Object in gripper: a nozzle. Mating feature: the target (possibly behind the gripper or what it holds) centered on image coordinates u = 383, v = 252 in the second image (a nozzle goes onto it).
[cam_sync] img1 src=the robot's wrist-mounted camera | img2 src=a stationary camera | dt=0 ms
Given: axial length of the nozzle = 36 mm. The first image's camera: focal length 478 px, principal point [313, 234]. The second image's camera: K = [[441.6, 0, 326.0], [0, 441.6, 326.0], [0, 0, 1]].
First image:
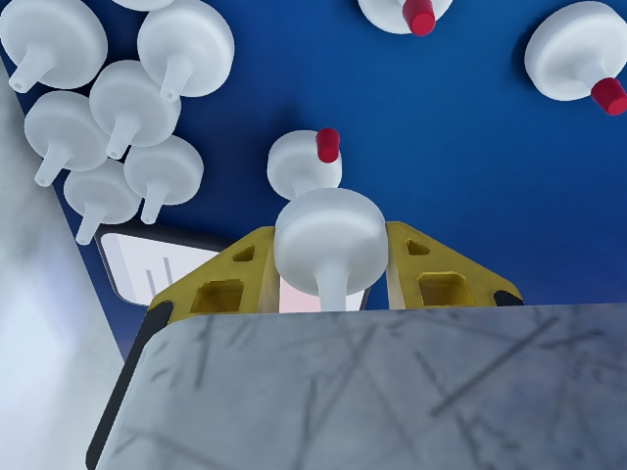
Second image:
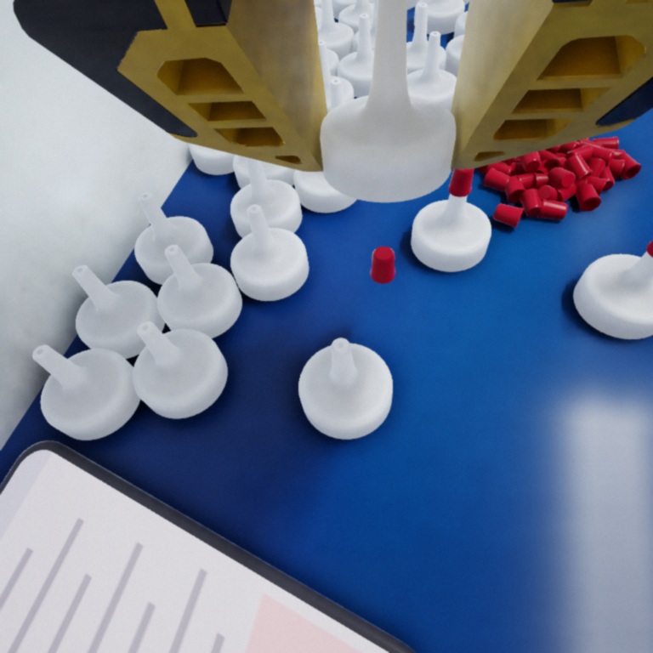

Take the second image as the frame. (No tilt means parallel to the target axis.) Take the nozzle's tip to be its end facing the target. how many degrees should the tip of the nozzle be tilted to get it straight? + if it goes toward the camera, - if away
-8°
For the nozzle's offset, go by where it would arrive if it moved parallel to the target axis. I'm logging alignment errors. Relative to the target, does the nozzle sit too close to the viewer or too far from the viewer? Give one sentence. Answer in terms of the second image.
It sits too close to the viewer.
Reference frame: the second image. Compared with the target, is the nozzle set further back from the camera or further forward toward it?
Further forward
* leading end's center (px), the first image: [330, 233]
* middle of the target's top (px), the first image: [328, 156]
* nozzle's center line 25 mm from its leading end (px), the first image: [332, 296]
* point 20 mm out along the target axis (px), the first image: [329, 196]
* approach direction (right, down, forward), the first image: [0.00, -0.73, 0.68]
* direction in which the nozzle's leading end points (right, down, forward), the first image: [0.00, -0.63, 0.77]
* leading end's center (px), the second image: [385, 165]
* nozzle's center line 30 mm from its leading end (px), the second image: [391, 27]
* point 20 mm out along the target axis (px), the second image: [385, 204]
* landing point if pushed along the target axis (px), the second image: [382, 256]
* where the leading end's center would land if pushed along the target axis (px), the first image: [328, 160]
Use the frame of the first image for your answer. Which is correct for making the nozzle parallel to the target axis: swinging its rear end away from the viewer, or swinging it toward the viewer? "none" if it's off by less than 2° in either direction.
away
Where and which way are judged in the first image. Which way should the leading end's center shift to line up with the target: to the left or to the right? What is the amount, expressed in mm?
right, 0.1 mm
